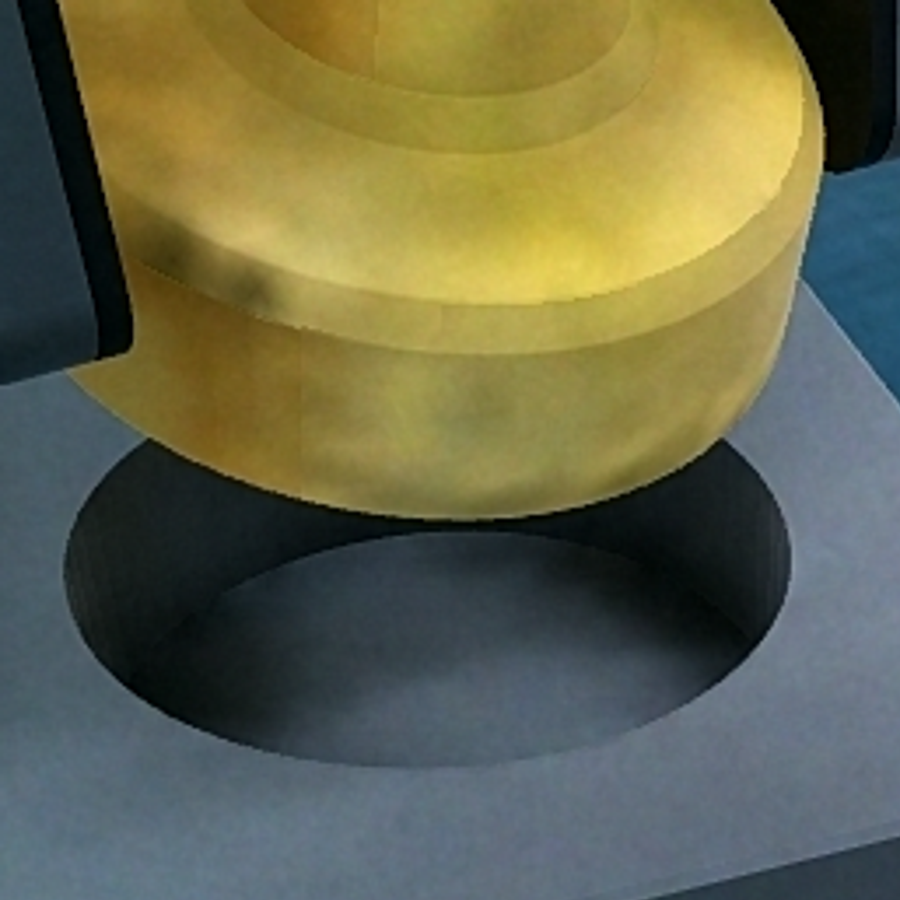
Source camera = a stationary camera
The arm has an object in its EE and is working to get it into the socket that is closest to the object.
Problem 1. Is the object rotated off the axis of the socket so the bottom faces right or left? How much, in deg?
7° left
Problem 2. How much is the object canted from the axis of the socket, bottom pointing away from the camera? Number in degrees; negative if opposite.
16
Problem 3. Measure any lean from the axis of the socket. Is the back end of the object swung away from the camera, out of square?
No
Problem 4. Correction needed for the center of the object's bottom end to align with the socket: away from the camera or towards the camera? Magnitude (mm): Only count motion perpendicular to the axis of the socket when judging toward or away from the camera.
0.3 mm away
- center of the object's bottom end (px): [413, 244]
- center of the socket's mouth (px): [442, 540]
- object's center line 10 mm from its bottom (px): [423, 102]
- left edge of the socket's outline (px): [61, 559]
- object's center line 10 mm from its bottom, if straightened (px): [397, 71]
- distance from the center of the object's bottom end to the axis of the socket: 0.3 mm
